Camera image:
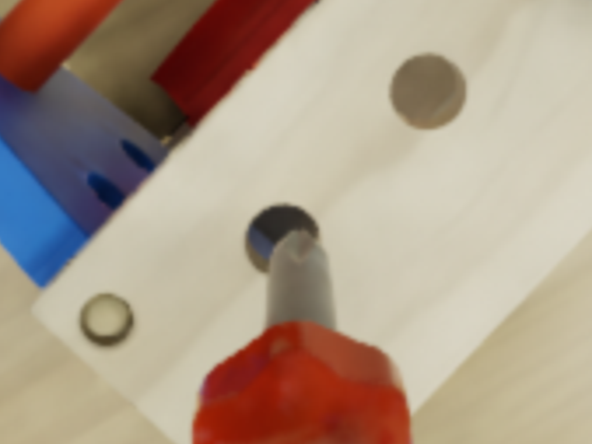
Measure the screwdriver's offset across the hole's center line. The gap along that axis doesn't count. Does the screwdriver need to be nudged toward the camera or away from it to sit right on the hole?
Away from it
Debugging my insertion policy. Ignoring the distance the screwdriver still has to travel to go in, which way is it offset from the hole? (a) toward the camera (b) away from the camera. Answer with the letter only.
a
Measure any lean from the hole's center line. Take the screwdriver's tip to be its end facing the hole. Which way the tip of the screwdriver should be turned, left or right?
It should be turned to the left.
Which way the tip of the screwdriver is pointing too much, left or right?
It points too much to the right.
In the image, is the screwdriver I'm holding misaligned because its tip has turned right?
Yes
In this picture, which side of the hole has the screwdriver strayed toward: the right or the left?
It has strayed toward the right.
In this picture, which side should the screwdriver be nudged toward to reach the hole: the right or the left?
It should be nudged toward the left.
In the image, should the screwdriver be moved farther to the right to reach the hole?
No
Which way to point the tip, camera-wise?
Away from the camera.
